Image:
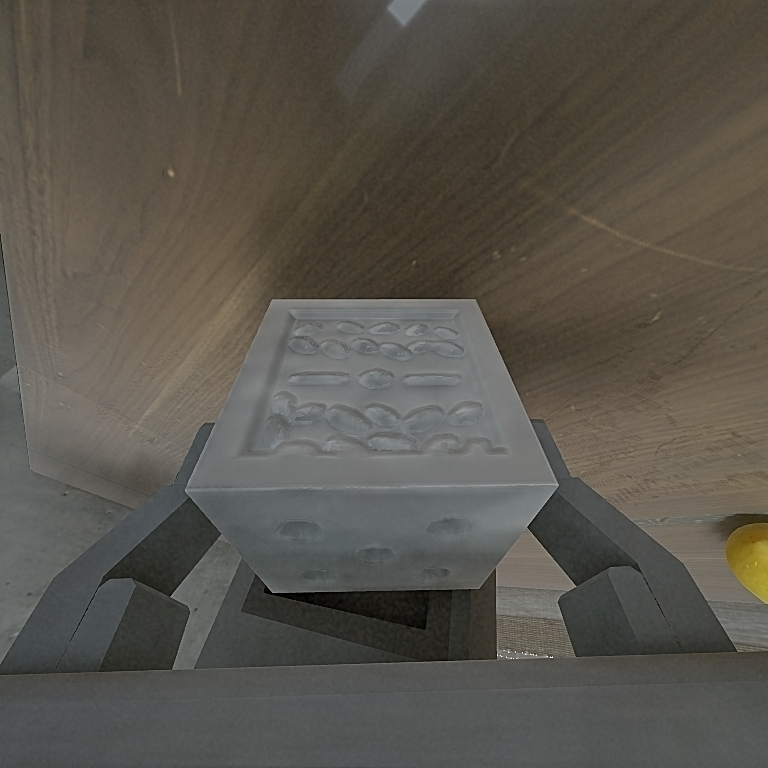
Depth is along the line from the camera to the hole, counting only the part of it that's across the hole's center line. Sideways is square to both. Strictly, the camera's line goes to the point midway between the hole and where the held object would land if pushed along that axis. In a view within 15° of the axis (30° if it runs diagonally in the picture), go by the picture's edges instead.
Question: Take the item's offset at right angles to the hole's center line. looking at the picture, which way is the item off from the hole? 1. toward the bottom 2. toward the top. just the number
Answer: 2

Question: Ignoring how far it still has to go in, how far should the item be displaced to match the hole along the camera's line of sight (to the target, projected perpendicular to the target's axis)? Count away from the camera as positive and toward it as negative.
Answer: +11.3 mm

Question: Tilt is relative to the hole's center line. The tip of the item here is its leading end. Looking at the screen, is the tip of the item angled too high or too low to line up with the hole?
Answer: Too low

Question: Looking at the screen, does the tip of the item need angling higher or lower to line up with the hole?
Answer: Higher

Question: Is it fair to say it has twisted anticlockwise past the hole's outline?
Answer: Yes

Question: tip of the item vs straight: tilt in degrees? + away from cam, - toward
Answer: +16°

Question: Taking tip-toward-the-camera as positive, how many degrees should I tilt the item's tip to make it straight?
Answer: 16 degrees
